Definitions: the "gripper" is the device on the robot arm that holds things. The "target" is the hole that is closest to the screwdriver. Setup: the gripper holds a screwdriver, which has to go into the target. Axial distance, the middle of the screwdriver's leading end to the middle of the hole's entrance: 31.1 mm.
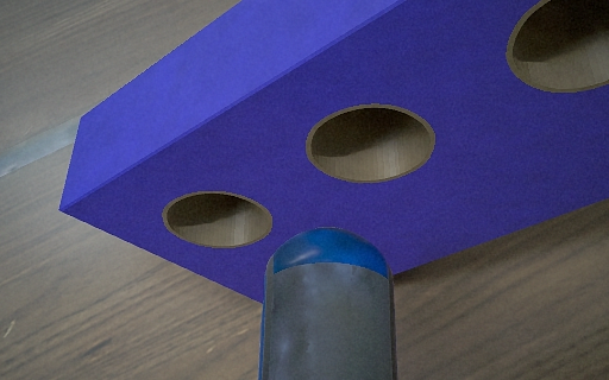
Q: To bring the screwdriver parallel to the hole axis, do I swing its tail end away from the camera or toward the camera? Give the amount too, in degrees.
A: 0°
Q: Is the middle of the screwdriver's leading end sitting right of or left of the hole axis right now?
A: Left
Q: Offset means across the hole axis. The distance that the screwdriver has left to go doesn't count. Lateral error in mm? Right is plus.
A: -12.7 mm
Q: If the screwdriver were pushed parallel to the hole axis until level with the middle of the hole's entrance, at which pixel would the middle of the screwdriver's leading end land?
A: (326, 146)
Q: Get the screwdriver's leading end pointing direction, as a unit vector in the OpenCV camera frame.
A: [0.02, -0.83, 0.55]
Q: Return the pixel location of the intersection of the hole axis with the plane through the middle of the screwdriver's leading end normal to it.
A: (375, 238)
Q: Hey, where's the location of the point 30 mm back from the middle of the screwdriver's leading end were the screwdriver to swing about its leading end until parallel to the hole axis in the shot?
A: (329, 344)
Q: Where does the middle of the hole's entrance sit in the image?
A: (370, 146)
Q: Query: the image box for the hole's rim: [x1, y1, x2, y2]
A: [310, 107, 429, 180]
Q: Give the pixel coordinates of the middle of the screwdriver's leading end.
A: (327, 238)
